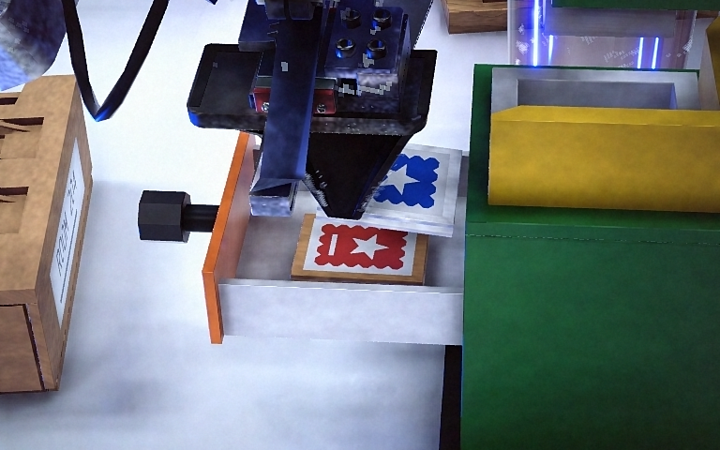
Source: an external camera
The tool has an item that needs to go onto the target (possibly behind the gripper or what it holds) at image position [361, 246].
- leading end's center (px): (389,190)
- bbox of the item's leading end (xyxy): [315, 145, 460, 238]
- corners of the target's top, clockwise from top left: (304,212), (431,219), (422,283), (288,274)
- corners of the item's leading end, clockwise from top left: (330,145), (460,162), (451,238), (315,219)
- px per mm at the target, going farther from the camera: 2.0
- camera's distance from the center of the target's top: 46.0 cm
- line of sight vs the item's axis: 42°
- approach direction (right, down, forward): [0.03, 0.78, 0.62]
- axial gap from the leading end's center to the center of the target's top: 22.1 mm
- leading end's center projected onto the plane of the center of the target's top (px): (390,246)
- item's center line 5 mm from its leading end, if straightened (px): (389,177)
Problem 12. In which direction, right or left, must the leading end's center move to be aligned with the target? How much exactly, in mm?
left, 9.3 mm
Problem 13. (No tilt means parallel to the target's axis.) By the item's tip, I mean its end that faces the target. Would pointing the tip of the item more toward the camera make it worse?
No
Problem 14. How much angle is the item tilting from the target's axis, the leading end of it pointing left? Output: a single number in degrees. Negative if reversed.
4
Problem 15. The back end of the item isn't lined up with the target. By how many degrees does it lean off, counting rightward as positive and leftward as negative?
+4°
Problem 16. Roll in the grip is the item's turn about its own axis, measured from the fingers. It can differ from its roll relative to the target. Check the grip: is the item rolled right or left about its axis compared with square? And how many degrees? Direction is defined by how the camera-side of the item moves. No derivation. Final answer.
left, 1°
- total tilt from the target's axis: 12°
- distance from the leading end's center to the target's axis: 9.3 mm
